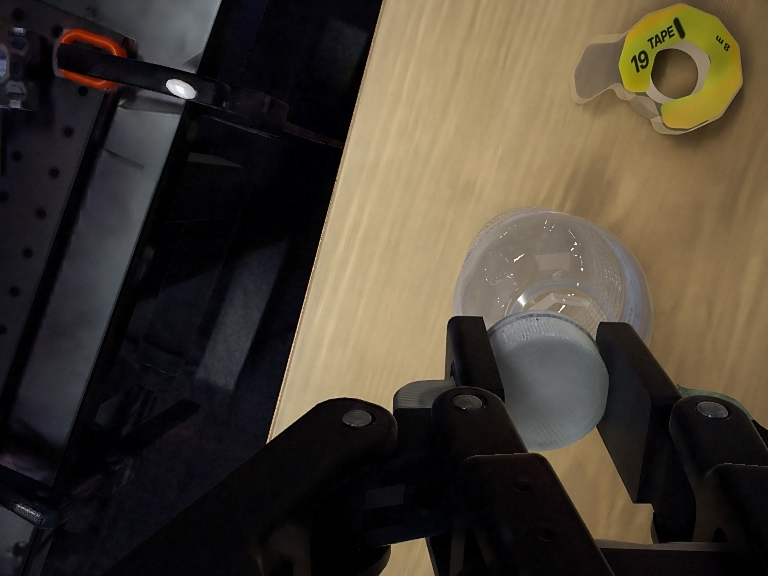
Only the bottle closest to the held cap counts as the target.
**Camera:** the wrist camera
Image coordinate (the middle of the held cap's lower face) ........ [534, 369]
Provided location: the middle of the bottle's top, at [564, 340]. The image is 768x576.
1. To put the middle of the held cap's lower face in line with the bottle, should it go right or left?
right
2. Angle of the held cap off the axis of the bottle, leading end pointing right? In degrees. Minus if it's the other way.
-6
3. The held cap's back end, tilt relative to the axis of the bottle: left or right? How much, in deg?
6 deg right
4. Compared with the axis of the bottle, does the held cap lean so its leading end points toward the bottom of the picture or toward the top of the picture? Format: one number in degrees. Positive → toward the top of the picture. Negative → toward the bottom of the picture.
+12
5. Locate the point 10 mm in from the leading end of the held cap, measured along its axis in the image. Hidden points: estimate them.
[542, 390]
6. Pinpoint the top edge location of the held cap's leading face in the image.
[538, 308]
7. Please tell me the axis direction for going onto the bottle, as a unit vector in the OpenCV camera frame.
[0.13, -0.12, 0.98]
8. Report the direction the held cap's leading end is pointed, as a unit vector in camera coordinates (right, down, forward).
[0.02, -0.34, 0.94]
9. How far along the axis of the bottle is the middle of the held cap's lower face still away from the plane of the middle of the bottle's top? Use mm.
Unclear from nearly end-on: roughly 30 to 52 mm. A side view would settle it.
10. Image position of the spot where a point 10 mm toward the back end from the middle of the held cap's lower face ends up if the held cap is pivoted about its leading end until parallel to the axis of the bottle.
[537, 380]
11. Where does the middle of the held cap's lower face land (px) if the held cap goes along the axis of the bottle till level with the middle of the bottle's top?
[526, 338]
